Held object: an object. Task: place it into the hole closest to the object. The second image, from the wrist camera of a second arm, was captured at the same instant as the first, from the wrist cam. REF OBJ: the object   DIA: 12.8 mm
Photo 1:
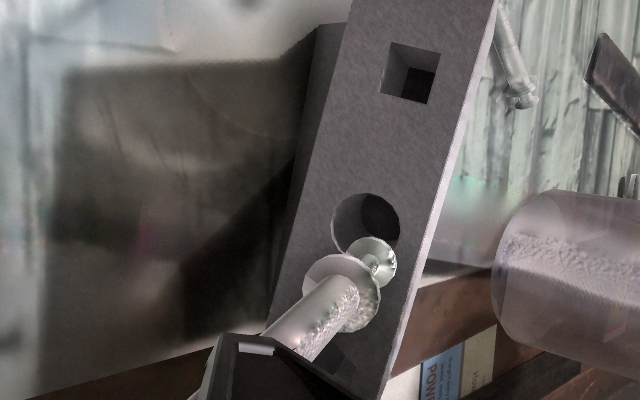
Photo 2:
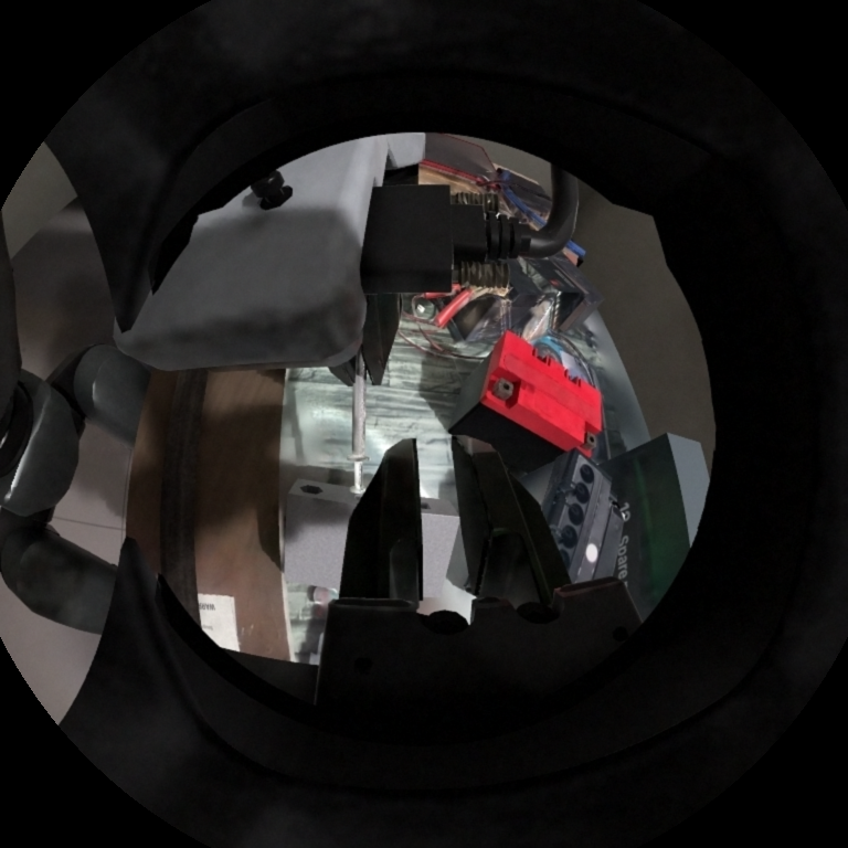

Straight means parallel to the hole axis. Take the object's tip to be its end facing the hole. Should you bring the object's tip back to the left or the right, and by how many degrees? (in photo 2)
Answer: The left, 9°
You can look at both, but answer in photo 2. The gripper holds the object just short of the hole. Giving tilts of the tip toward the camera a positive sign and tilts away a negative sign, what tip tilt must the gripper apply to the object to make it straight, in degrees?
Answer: -4°
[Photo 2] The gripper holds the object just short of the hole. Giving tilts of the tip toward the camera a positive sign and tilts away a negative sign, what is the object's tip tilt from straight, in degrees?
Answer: +4°
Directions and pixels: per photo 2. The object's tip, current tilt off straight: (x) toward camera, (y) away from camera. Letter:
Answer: x
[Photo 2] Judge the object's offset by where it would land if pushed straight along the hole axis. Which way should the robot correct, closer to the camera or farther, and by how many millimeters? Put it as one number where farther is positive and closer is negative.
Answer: +3.8 mm
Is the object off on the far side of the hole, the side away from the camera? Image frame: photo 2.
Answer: No
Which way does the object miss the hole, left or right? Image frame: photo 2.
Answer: left
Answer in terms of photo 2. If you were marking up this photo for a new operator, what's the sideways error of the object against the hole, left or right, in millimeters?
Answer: Left, 4.9 mm
